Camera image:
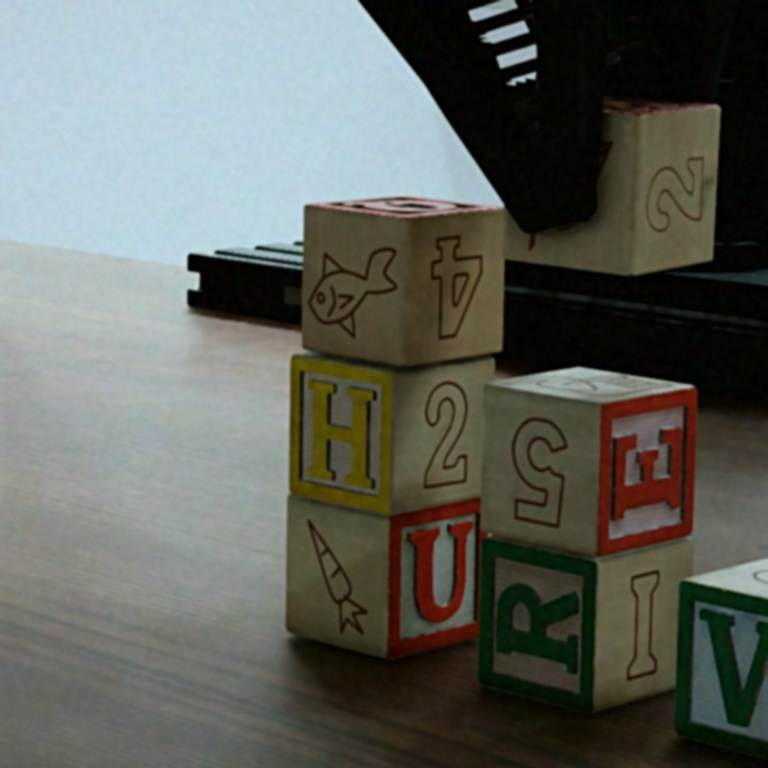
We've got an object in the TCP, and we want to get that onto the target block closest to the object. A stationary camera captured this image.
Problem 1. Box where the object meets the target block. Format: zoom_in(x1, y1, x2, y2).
zoom_in(298, 0, 768, 470)
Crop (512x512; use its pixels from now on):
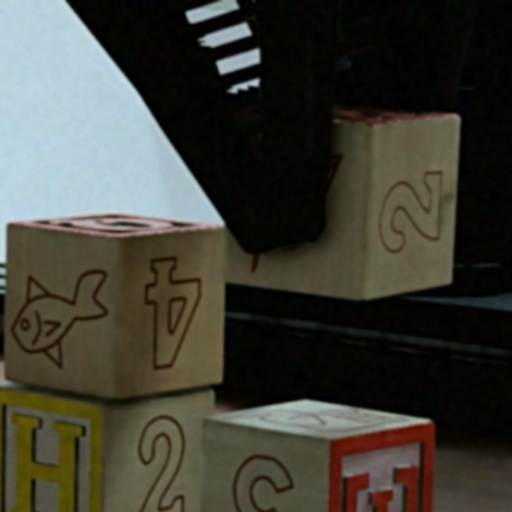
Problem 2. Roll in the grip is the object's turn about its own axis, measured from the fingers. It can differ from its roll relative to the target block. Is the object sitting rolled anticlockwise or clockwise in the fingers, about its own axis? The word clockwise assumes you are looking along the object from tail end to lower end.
Anticlockwise
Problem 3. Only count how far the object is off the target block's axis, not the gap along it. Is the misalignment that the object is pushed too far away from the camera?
No
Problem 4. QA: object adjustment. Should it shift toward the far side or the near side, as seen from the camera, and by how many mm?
Far side, 1.8 mm
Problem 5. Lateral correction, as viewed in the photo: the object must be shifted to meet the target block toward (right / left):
Left
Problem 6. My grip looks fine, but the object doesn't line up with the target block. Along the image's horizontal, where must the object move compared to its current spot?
To the left of it.
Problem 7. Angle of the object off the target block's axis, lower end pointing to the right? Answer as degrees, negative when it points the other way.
-1.0
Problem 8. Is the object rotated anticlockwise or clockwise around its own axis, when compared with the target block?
Anticlockwise
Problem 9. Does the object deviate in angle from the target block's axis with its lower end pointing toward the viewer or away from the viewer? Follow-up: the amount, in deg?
0.8 degrees away
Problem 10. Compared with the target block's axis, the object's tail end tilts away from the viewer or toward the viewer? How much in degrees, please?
0.8 degrees toward
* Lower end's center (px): (337,283)
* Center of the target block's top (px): (318,417)
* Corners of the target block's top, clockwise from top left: (199,416), (306,398), (437,419), (331,438)
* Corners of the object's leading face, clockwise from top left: (217,282), (312,266), (455,284), (363,302)
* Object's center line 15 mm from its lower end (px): (341,198)
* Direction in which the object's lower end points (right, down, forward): [-0.03, 0.98, 0.18]
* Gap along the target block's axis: 24.1 mm
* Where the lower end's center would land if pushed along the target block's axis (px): (333,420)
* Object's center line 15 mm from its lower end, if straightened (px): (339,198)
